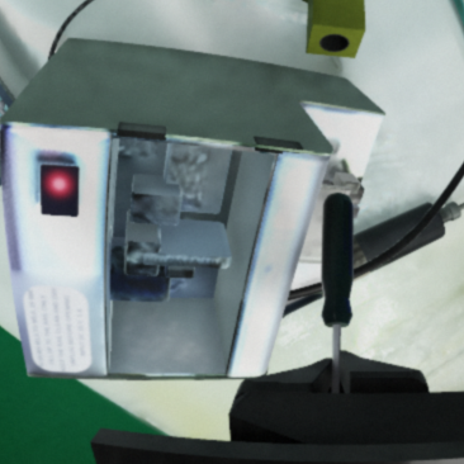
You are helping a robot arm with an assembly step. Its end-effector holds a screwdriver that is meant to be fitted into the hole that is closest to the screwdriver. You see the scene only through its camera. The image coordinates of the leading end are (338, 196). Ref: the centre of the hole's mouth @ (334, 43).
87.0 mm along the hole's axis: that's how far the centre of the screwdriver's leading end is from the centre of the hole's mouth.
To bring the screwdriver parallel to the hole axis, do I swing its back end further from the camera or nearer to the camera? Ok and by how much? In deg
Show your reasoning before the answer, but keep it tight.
If it were straight, the screwdriver would be seen about 70° from end-on
It's seen about 61° from end-on
Its back end leans 70 - 61 = 9° nearer to the camera, so its leading end points further from the camera
Final answer: 9 degrees further
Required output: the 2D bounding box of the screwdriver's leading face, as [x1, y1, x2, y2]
[325, 189, 350, 202]
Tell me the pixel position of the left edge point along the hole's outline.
(320, 43)
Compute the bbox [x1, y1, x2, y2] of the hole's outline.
[320, 34, 347, 51]
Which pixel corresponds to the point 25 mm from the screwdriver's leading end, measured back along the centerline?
(337, 246)
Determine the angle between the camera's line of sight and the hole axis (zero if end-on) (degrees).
52
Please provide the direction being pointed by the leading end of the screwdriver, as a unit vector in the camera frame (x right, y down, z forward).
[0.01, -0.91, 0.40]
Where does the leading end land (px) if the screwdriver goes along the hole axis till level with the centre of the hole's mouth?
(337, 43)
